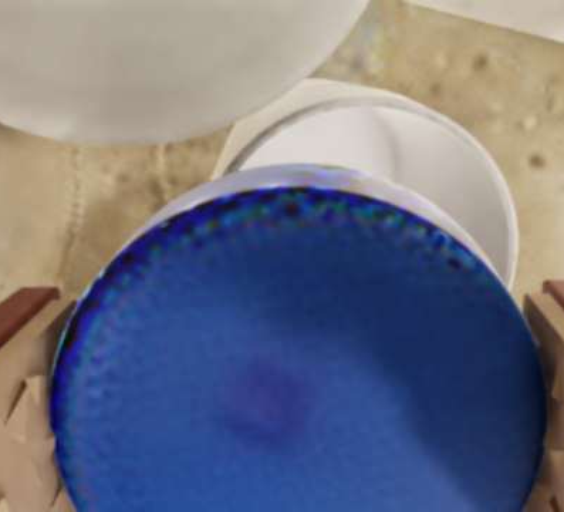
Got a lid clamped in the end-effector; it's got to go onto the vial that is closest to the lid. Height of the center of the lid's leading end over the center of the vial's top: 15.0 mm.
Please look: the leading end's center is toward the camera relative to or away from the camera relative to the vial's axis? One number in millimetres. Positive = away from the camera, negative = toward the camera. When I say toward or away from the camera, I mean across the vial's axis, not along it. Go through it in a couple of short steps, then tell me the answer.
Leading end at (302, 377), vial at (362, 262)
Gap along the axis ≈ 15.0 mm
Pushed straight on, it lands at (289, 314)
Its miss has a component of 24.2 px away from the camera
Scale that way ≈ 8.21 px/mm
Offset = 24.2 / 8.21 = 2.9 mm
Answer: 2.9
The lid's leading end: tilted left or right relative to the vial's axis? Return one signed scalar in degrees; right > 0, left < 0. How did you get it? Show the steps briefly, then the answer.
Leading end at (302, 377)
10 mm back along its center line: (298, 433)
If it were straight, that would be at (315, 436)
The difference has a component of 14.2 px left
At about 12.44 px/mm, that's 14.2 / 12.44 = 1.1 mm
Its rear end leans asin(1.1 / 10) = 6° that way, so its leading end points right
Answer: 6
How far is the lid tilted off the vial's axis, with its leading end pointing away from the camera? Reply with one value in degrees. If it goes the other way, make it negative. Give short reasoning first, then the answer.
Leading end at (302, 377)
10 mm back along its center line: (298, 433)
If it were straight, that would be at (315, 436)
The difference has a component of 8.0 px toward the camera
At about 10.7 px/mm, that's 8.0 / 10.7 = 0.7 mm
Its rear end leans asin(0.7 / 10) = 4° that way, so its leading end points away from the camera
Answer: 4
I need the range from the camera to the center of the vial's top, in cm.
8.1 cm
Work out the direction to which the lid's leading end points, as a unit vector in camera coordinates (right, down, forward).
[0.00, -0.29, 0.96]
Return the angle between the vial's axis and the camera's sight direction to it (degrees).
22°
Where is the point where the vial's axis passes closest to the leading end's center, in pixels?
(390, 315)
